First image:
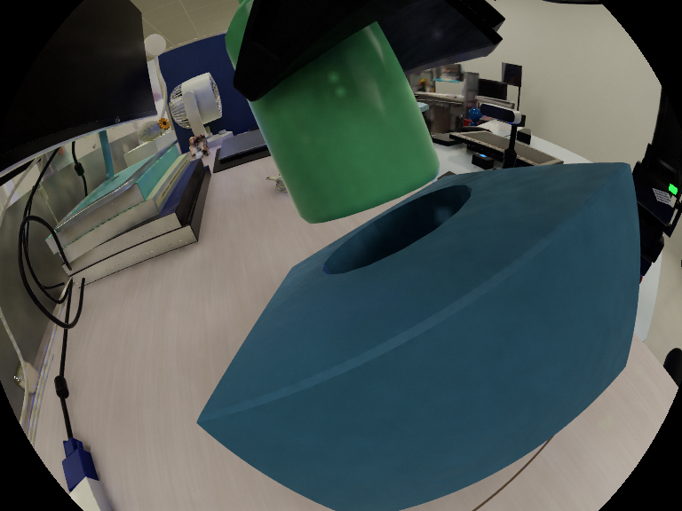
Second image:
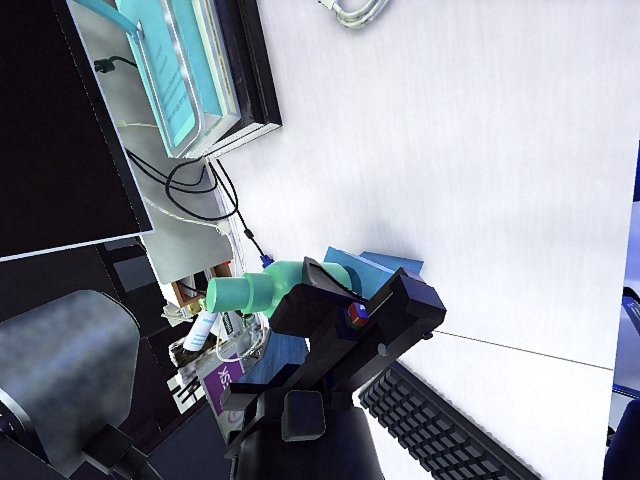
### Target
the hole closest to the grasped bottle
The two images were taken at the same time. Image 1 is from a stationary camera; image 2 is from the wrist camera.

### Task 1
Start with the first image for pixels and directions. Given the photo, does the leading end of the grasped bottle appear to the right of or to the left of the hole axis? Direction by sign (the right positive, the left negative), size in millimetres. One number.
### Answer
-1.4

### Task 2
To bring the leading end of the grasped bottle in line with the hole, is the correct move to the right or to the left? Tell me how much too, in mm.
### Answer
1.4 mm right

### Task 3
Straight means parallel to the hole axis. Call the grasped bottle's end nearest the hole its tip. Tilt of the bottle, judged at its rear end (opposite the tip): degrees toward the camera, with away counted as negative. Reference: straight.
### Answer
6°

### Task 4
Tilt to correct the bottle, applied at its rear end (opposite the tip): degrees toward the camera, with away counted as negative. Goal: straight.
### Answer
-6°

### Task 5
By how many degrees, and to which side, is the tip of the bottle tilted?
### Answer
10° to the left

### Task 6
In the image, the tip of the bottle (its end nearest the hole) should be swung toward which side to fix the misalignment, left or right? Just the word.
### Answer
right

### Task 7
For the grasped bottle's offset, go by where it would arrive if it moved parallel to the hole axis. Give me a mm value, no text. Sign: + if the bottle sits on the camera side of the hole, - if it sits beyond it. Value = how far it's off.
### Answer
-2.8
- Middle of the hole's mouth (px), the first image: (394, 224)
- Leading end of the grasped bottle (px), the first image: (370, 193)
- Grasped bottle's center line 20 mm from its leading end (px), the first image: (347, 135)
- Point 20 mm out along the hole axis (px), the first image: (361, 169)
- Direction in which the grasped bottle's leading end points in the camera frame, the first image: [0.38, 0.86, 0.33]
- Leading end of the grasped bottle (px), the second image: (333, 286)
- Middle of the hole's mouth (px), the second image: (342, 290)
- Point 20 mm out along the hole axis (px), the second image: (327, 288)
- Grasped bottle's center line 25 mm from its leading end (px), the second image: (315, 287)
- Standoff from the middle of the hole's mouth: 12.1 mm
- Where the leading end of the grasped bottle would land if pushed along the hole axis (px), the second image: (342, 287)
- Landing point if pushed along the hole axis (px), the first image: (389, 225)

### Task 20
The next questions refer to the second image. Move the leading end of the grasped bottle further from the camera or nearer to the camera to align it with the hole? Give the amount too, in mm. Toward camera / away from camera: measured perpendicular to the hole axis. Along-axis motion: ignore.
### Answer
0.1 mm nearer

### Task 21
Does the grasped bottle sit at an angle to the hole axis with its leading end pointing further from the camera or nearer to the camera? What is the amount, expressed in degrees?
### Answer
7° further

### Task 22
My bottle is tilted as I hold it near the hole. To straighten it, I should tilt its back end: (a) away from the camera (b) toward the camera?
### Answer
a
